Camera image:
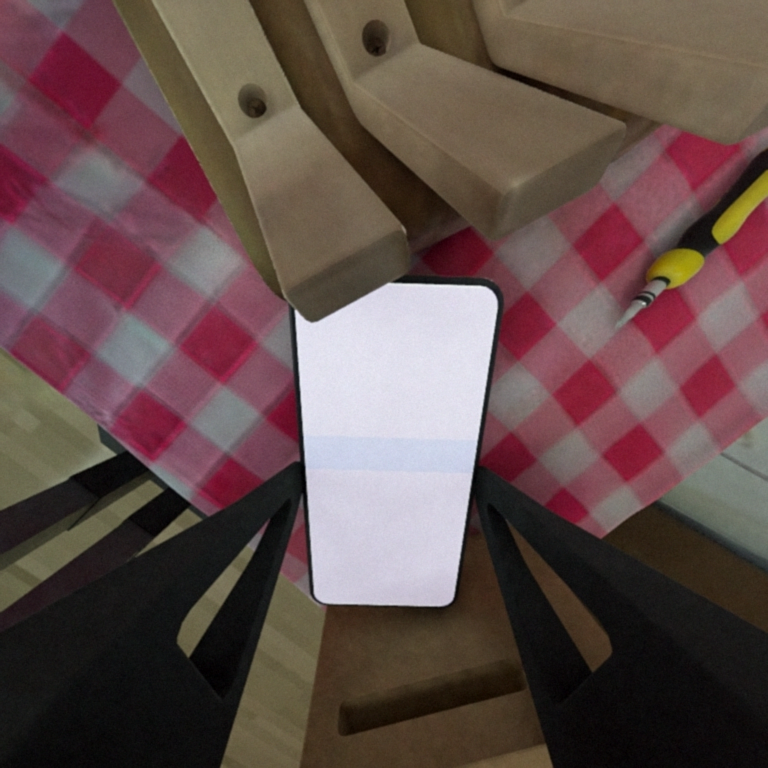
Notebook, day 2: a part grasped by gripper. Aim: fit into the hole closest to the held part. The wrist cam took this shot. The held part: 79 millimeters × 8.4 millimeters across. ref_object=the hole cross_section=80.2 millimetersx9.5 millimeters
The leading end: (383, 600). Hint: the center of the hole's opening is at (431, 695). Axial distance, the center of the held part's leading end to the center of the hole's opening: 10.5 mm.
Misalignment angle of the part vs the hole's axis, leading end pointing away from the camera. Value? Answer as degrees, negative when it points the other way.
8
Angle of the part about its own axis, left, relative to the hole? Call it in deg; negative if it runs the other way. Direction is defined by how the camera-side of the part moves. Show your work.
Across its leading end, its midline runs from (320, 598) to (446, 601)
Matched to the hole, that would run from (319, 603) to (445, 596)
So it's rolled about 4° left
=> 4
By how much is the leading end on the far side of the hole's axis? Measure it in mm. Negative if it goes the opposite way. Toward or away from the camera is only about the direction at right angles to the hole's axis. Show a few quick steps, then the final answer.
Leading end at (383, 600), hole at (431, 695)
Gap along the axis ≈ 10.5 mm
Pushed straight in, it lands at (388, 614)
Its miss has a component of 92.6 px farther from the camera
Scale that way ≈ 2.63 px/mm
Offset = 92.6 / 2.63 = 35.2 mm
=> 35.2
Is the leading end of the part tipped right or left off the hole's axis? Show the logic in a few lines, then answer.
Leading end at (383, 600)
50 mm back along its center line: (386, 527)
If it were straight, that would be at (360, 524)
The difference has a component of 24.3 px right
At about 2.07 px/mm, that's 24.3 / 2.07 = 11.7 mm
Its back end leans asin(11.7 / 50) = 14° that way, so its leading end points left
=> Left
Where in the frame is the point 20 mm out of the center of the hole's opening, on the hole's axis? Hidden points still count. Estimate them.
(421, 661)
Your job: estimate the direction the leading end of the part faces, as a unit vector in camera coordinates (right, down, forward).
[-0.03, 0.97, 0.26]
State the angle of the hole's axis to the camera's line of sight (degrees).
25 deg
